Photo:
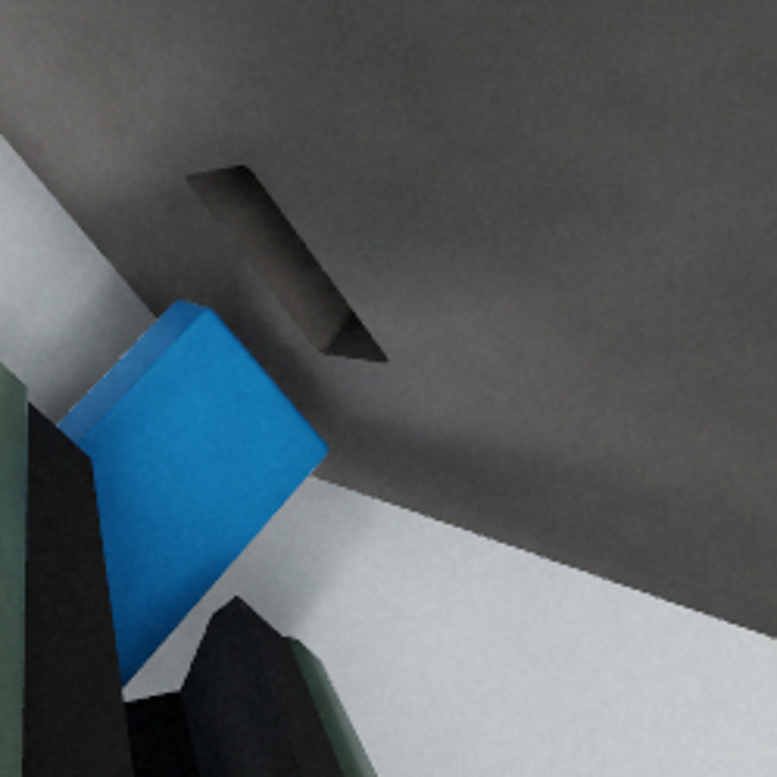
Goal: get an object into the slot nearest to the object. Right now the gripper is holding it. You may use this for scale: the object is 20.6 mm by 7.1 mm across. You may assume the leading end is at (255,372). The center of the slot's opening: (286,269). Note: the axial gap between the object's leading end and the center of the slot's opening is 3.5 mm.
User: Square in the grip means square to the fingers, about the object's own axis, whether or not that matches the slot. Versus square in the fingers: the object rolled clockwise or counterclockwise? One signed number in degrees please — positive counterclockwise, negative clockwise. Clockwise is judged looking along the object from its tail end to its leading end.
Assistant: -2.3

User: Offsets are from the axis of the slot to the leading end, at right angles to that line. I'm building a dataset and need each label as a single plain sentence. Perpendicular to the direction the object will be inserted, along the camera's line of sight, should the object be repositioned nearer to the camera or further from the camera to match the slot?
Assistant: It should be repositioned nearer to the camera.

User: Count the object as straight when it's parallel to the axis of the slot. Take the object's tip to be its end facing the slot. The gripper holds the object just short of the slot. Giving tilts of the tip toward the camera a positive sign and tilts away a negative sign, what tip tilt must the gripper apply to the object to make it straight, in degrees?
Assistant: -6.7°

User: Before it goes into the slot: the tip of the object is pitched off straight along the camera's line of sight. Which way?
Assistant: Toward the lens

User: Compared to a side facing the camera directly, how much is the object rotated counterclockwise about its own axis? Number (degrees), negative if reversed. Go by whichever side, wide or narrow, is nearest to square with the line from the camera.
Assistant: -31.4
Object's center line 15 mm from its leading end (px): (153,484)
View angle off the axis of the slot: 62.2 degrees
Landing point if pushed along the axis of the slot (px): (275,347)
